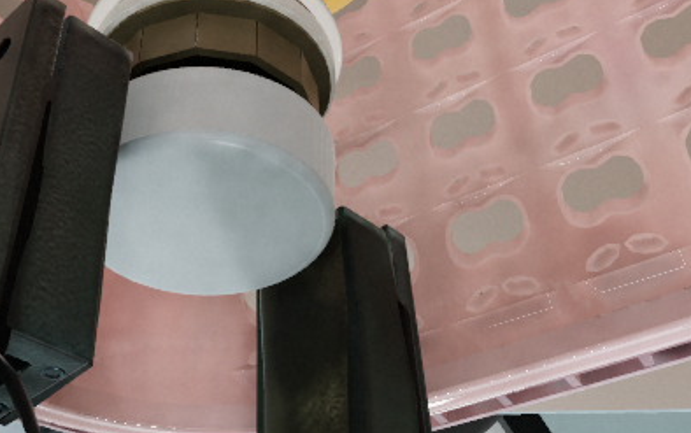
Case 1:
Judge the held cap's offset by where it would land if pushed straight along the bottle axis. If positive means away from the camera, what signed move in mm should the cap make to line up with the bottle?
-3 mm
